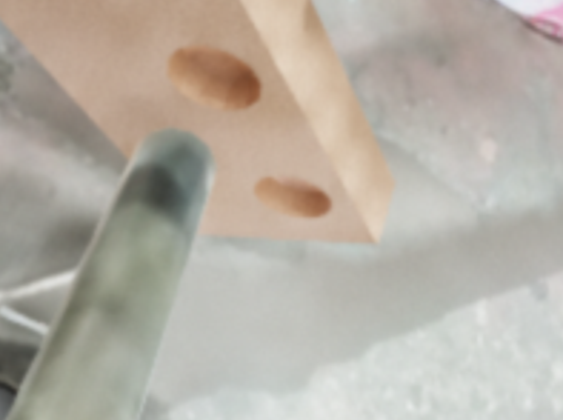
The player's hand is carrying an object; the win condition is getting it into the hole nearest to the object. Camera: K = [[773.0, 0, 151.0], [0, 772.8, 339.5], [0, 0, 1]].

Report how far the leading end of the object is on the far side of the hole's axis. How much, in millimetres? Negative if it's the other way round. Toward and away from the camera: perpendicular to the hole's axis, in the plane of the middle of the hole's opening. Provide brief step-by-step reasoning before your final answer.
Leading end at (176, 162), hole at (213, 79)
Gap along the axis ≈ 32.3 mm
Pushed straight in, it lands at (206, 80)
Its miss has a component of 3.1 px away from the camera
Scale that way ≈ 1.72 px/mm
Offset = 3.1 / 1.72 = 1.8 mm
So: 1.8
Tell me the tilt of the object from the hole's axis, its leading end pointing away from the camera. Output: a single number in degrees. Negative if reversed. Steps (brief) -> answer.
If it were straight, the object would be seen about 63° from end-on
It's seen about 36° from end-on
Its rear end leans 63 - 36 = 27° toward the camera, so its leading end points away from the camera
So: 27
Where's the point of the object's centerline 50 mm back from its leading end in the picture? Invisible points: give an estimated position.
(134, 258)
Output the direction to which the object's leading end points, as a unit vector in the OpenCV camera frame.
[0.26, -0.71, 0.66]
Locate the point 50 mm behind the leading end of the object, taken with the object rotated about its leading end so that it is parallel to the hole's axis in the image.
(127, 299)
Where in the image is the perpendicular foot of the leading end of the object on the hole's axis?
(183, 162)
